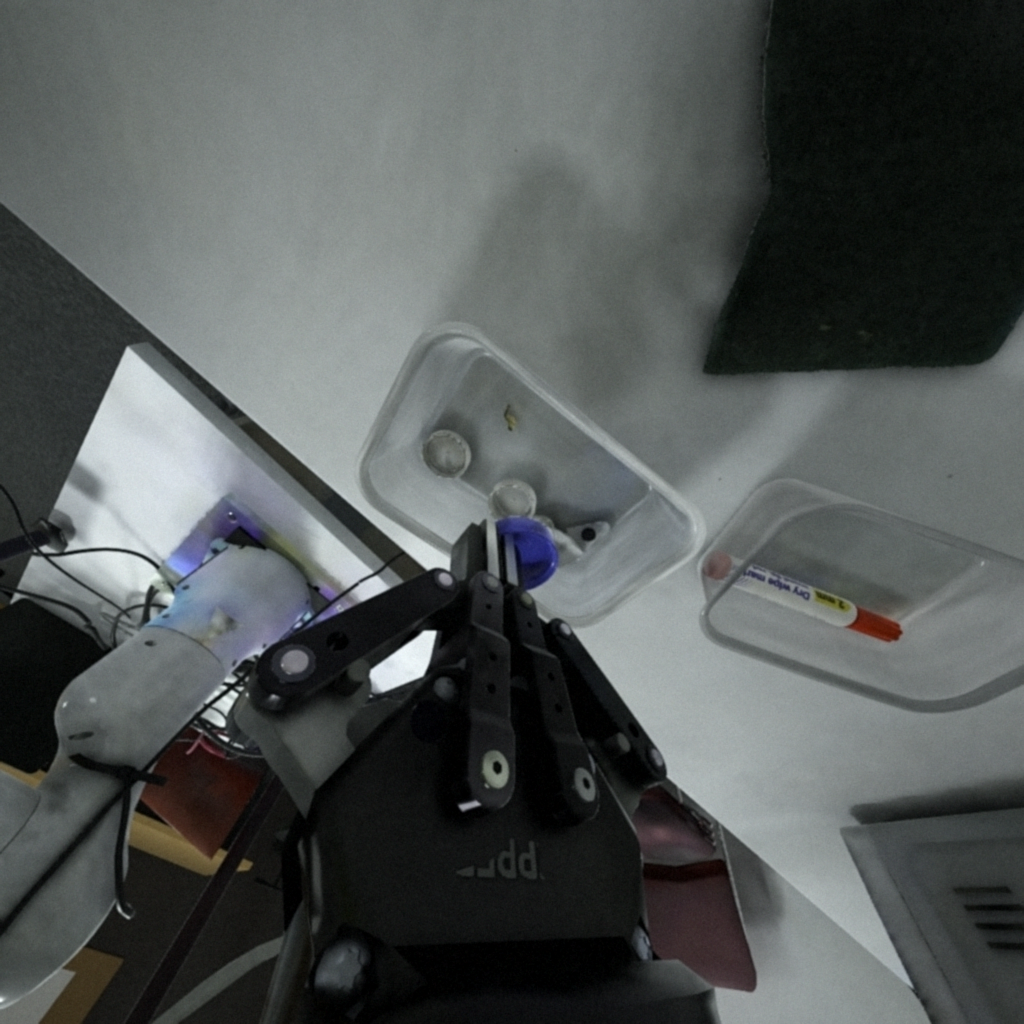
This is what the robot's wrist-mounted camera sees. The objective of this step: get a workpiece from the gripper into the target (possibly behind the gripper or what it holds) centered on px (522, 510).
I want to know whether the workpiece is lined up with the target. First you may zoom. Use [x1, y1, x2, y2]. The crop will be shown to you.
[260, 110, 800, 650]
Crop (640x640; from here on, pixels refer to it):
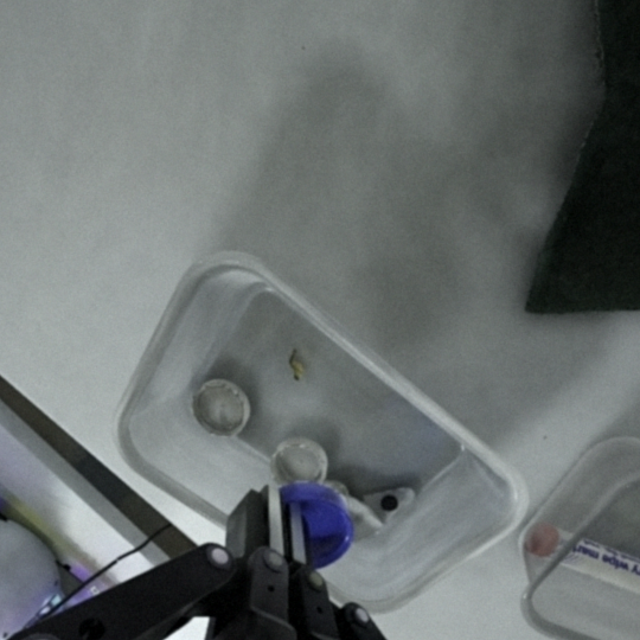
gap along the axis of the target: 18 mm
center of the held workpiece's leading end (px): (301, 519)
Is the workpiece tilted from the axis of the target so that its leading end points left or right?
left
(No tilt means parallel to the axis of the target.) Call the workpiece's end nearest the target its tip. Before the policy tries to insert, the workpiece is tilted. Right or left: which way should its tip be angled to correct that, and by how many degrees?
Right, 14 degrees
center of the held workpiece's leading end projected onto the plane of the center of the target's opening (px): (307, 495)
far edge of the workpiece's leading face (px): (293, 552)
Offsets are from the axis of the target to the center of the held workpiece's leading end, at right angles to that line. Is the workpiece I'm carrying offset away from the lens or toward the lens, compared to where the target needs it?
It's offset away from the lens.
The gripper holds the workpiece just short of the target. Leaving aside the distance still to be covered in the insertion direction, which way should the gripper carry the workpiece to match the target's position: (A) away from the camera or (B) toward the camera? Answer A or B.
B
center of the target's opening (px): (311, 474)
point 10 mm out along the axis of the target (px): (308, 486)
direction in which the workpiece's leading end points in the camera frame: [-0.07, -0.58, 0.81]
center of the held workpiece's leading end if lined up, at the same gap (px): (305, 497)
